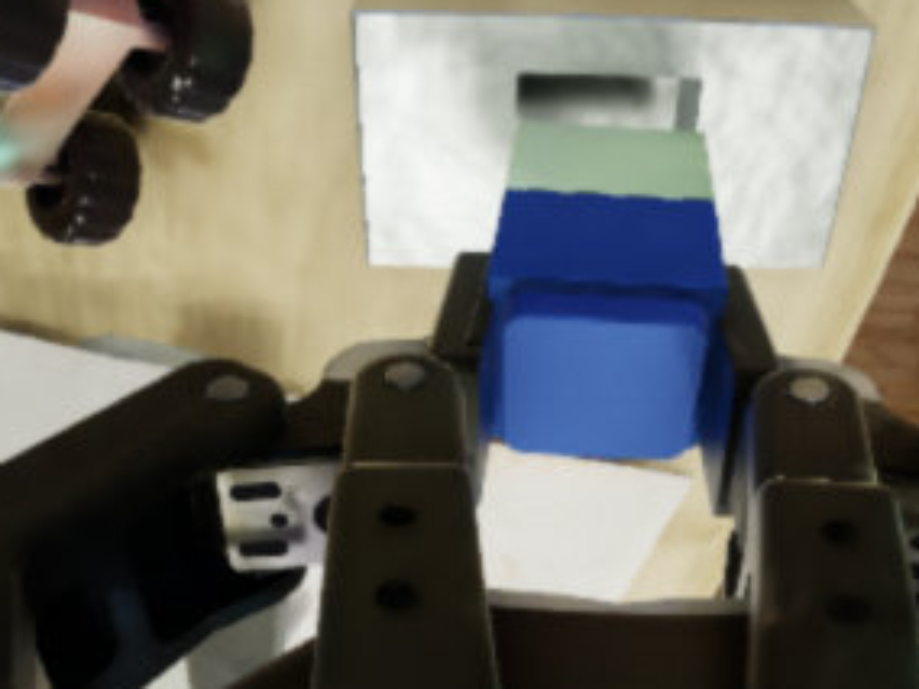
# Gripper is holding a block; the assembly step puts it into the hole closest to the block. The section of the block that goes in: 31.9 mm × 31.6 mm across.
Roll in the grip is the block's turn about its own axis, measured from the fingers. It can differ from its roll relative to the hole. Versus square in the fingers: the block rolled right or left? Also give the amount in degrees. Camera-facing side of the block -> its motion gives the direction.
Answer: 0°
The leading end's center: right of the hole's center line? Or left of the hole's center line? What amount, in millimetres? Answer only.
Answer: 1.3 mm left
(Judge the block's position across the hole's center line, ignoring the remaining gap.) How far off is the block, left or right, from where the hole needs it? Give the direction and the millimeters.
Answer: 1.3 mm left
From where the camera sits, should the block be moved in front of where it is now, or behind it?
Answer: in front
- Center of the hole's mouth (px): [604, 156]
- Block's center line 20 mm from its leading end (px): [605, 276]
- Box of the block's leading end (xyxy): [515, 119, 706, 280]
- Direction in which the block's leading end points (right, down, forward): [0.05, -0.50, 0.87]
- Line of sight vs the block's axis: 34°
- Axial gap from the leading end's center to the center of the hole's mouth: 11.3 mm
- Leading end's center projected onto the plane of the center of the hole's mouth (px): [600, 171]
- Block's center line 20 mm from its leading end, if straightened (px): [618, 274]
